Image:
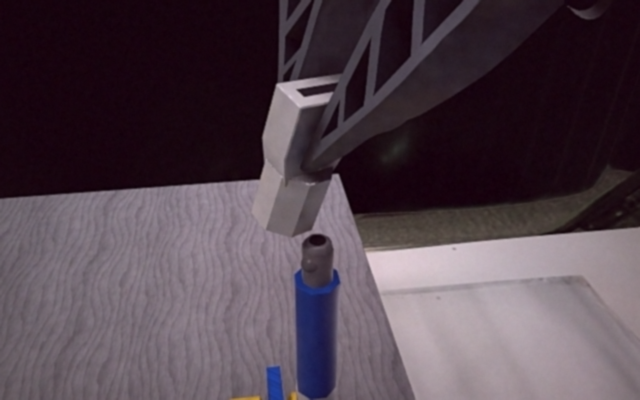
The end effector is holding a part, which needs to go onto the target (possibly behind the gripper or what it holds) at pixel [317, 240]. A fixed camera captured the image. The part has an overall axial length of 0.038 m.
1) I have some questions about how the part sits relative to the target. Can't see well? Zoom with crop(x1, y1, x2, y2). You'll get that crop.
crop(190, 100, 390, 300)
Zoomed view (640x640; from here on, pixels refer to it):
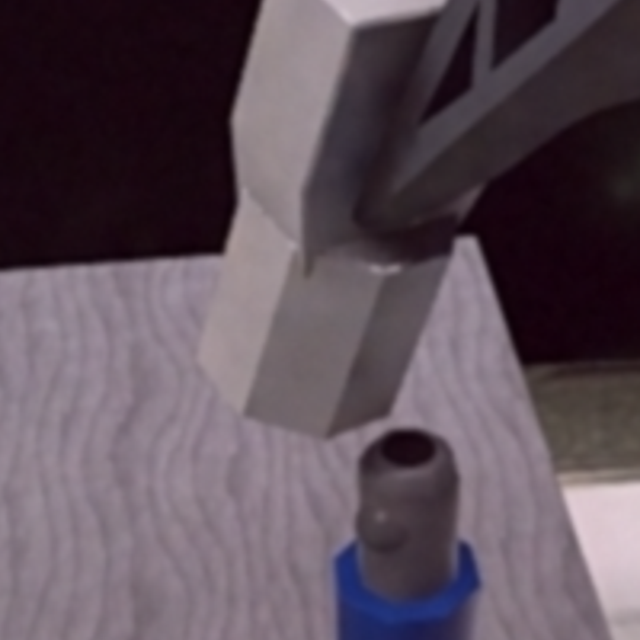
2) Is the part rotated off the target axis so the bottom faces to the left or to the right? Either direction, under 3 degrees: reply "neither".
left
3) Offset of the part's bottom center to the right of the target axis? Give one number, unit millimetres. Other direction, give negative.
-9
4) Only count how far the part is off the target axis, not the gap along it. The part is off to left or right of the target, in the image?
Left
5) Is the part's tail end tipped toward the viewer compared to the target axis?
yes
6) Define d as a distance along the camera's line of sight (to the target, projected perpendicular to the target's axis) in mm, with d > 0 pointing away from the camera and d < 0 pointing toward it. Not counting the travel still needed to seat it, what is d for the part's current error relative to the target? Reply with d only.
4
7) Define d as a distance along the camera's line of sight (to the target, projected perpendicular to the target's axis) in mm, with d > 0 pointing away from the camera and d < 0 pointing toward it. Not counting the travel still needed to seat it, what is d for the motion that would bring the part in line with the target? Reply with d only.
-4
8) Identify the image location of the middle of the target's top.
(408, 449)
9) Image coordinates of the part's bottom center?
(299, 363)
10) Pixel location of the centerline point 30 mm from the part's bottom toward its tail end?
(399, 61)
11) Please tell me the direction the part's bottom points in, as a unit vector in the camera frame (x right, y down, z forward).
[-0.28, 0.72, 0.64]
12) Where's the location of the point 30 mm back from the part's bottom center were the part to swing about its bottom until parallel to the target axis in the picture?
(288, 22)
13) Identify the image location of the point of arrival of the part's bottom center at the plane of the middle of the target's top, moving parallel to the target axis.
(300, 417)
